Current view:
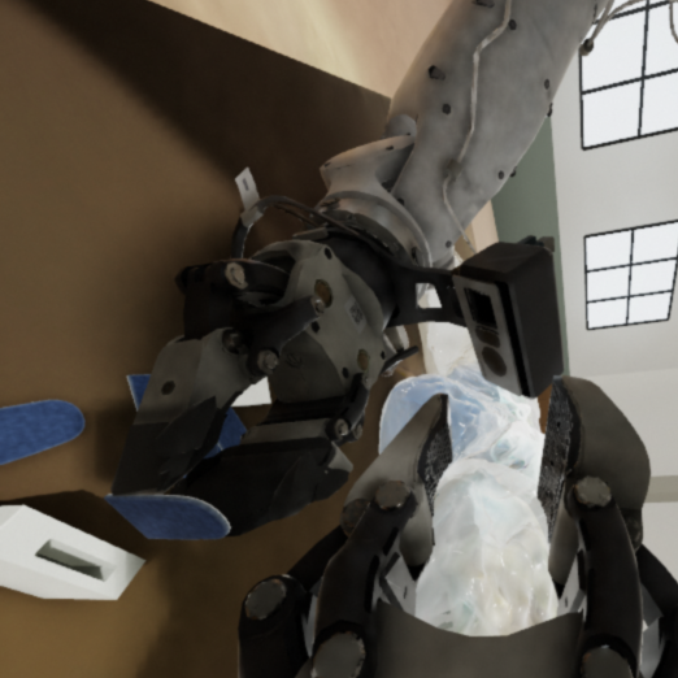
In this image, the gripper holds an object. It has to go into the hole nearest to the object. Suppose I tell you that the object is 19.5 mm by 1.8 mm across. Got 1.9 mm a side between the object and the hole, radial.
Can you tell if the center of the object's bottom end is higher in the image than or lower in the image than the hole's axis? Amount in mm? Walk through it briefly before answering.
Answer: Leading end at (128, 517), hole at (79, 561)
Gap along the axis ≈ 26.7 mm
Pushed straight in, it lands at (64, 519)
Its miss has a component of 44.9 px toward the top of the picture
Scale that way ≈ 3.39 px/mm
Offset = 44.9 / 3.39 = 13.2 mm
Final answer: higher, 13.2 mm

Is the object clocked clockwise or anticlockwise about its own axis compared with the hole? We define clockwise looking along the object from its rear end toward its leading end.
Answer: clockwise

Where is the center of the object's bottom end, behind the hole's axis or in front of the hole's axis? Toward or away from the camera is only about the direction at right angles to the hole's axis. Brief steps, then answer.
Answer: Leading end at (128, 517), hole at (79, 561)
Gap along the axis ≈ 26.7 mm
Pushed straight in, it lands at (64, 519)
Its miss has a component of 28.9 px toward the viewer
Scale that way ≈ 3.92 px/mm
Offset = 28.9 / 3.92 = 7.4 mm
Final answer: in front

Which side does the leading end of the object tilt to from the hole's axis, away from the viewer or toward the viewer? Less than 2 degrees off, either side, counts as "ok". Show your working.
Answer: Leading end at (128, 517)
30 mm back along its center line: (203, 518)
If it were straight, that would be at (207, 514)
The difference has a component of 2.3 px toward the viewer
At about 3.22 px/mm, that's 2.3 / 3.22 = 0.7 mm
Its rear end leans asin(0.7 / 30) = 1° that way, so its leading end points away from the viewer
Final answer: ok

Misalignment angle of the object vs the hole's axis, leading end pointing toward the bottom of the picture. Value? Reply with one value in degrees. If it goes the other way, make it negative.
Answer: -2

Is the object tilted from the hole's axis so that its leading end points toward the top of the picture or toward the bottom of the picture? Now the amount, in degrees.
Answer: up, 2 degrees

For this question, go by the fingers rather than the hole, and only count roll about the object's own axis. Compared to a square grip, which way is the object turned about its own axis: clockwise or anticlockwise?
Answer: clockwise
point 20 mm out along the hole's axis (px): (125, 560)
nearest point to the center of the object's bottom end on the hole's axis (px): (142, 560)
